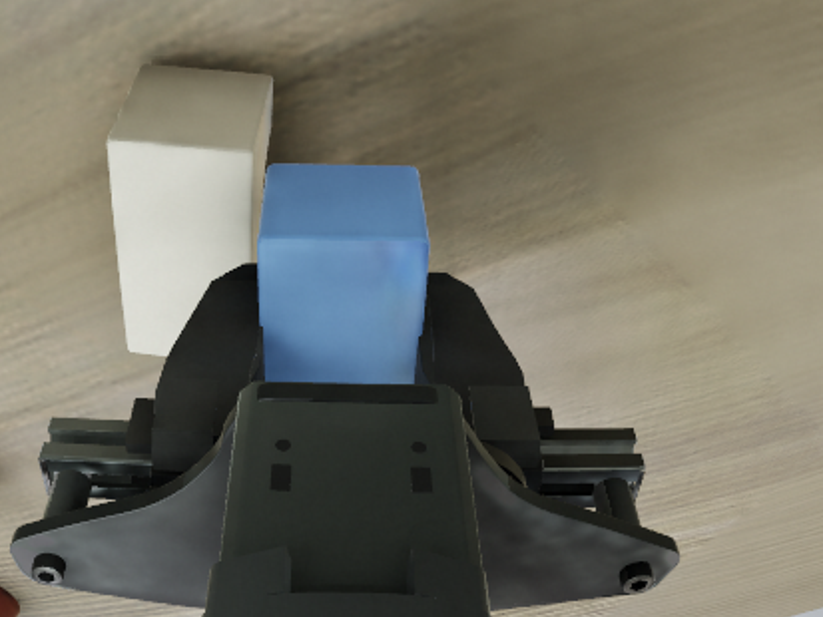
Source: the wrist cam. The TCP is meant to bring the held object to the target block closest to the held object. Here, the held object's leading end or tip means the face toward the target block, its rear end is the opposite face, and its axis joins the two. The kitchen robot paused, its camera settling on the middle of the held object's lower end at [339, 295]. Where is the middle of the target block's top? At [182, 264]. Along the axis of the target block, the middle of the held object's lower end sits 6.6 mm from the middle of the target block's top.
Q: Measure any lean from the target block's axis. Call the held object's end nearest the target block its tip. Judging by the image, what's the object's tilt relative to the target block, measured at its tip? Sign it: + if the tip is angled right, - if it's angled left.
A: -3°

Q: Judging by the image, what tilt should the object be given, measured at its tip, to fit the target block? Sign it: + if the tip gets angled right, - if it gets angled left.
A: 3°

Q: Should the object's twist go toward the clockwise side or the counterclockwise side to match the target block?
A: clockwise

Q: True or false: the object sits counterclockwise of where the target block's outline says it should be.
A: True.

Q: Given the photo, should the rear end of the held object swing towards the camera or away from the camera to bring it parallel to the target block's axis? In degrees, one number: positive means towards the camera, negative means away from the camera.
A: -10

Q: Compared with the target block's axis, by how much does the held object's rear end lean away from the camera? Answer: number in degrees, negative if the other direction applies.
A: -10

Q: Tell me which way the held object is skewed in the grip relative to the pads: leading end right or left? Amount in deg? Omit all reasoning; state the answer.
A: 0°

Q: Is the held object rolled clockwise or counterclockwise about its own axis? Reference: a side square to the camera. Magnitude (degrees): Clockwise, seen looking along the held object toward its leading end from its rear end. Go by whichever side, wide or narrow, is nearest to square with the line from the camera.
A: 1° clockwise

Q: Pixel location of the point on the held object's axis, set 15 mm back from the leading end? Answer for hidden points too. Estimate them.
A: [339, 339]

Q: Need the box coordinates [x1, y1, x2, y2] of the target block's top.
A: [104, 139, 255, 368]

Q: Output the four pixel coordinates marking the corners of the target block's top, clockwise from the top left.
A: [104, 139], [255, 153], [249, 368], [125, 353]

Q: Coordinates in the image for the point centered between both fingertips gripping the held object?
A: [339, 316]

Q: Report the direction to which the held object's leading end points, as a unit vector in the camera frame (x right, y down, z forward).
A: [-0.01, -0.55, 0.83]

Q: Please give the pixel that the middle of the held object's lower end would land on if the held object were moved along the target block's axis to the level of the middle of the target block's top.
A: [341, 273]

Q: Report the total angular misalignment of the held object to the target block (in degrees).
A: 11
